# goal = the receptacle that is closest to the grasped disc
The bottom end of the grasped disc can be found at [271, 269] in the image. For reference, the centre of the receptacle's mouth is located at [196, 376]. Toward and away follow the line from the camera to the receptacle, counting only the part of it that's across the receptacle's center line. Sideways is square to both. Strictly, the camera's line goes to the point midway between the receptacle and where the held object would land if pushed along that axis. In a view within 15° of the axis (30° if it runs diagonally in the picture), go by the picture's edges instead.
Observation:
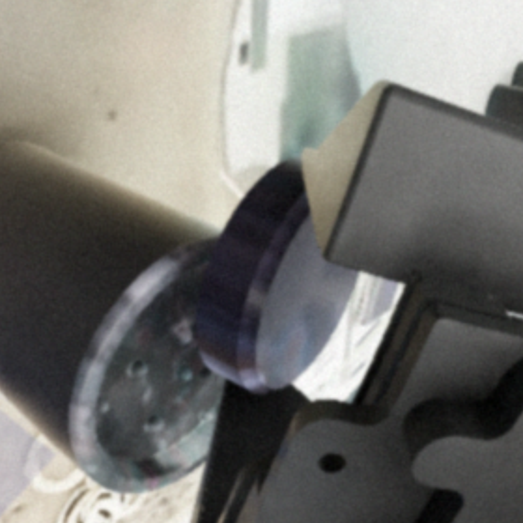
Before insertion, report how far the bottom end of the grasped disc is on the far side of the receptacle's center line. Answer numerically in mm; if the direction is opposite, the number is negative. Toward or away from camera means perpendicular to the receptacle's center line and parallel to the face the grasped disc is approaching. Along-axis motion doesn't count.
2.8
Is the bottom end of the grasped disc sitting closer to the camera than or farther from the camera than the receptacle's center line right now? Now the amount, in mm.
farther, 2.8 mm
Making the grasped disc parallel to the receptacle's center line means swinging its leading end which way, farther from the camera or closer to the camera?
farther
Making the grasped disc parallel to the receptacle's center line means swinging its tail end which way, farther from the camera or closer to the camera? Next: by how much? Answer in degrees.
closer, 4°
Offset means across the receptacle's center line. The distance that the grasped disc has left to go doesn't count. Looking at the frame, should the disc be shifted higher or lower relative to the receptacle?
Lower
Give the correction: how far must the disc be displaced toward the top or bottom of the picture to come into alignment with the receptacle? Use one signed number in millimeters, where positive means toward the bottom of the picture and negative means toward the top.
+32.3 mm
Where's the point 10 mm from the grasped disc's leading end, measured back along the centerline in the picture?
[305, 284]
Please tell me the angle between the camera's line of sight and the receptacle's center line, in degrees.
59°
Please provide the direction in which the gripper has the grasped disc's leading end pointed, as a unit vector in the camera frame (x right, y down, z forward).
[-0.85, -0.24, 0.48]
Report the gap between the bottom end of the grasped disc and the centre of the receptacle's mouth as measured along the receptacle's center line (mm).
3.0 mm
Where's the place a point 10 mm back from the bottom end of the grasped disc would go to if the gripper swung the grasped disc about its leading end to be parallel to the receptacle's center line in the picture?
[304, 283]
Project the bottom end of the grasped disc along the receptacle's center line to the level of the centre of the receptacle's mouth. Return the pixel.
[261, 265]
